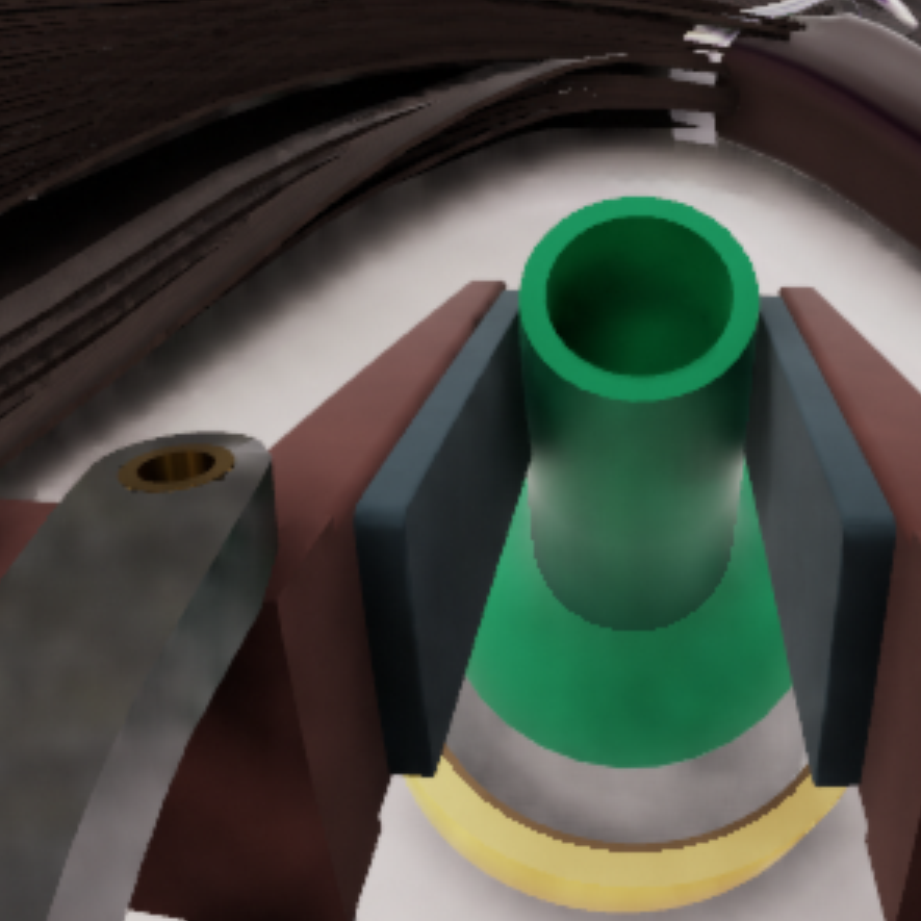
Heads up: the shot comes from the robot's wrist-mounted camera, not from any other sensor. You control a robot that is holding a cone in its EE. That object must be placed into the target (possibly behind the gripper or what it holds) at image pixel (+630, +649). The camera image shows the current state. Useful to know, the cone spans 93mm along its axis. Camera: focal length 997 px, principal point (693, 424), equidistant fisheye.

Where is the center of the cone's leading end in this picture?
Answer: (631, 575)
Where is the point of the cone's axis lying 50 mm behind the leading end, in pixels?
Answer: (636, 475)
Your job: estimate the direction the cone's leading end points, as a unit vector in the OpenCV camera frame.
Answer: [-0.07, 0.41, 0.91]
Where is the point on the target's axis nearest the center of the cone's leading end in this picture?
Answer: (633, 606)
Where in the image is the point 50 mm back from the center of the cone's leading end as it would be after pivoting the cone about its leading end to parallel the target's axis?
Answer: (643, 383)
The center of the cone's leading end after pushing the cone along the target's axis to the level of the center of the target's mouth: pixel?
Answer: (629, 619)
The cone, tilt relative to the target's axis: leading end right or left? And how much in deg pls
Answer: right, 0.1 deg
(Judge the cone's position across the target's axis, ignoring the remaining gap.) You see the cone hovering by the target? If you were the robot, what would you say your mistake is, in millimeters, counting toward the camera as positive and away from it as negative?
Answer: -6 mm
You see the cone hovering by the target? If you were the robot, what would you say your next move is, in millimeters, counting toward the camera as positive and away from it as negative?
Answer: +6 mm
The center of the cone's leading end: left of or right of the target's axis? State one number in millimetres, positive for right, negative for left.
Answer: -1
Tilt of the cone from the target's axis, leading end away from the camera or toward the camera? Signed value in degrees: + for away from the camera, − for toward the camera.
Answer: +17.1
